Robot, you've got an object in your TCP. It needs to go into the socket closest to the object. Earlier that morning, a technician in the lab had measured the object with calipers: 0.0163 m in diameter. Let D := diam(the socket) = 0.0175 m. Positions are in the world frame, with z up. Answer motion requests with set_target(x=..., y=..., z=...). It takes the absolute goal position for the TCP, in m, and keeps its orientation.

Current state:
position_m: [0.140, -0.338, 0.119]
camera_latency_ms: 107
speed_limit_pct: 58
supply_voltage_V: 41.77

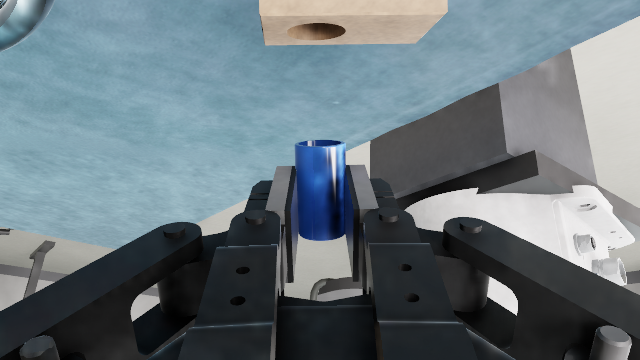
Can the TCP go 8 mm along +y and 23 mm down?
set_target(x=0.140, y=-0.330, z=0.096)
